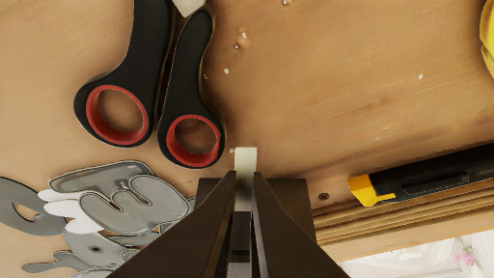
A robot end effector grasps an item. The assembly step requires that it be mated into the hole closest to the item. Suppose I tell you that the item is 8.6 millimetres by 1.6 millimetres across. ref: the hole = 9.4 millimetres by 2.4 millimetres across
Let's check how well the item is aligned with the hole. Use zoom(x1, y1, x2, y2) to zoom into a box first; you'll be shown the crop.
zoom(180, 138, 320, 278)
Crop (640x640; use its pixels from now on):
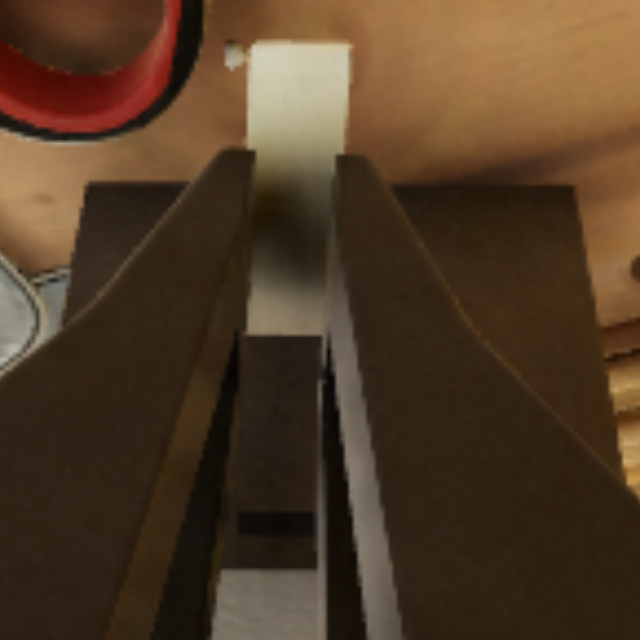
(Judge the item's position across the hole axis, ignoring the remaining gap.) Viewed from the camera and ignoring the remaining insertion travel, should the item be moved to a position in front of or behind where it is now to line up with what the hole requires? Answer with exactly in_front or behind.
in_front
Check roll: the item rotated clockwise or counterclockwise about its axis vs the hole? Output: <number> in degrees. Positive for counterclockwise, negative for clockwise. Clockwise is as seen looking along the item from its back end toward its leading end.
1
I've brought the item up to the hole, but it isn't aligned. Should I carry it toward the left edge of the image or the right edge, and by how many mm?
The left edge, 1 mm
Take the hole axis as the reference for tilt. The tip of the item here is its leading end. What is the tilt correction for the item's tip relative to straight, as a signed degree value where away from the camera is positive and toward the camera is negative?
+15°
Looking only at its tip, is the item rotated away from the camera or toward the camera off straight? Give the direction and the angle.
Toward the camera, 15°
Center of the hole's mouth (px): (283, 524)
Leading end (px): (285, 331)
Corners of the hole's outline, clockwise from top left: (235, 511), (331, 512), (331, 536), (233, 535)
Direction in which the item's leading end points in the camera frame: [-0.04, 0.90, 0.43]
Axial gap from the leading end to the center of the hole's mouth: 20 mm
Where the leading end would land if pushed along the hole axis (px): (291, 444)
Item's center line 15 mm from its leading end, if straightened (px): (279, 226)
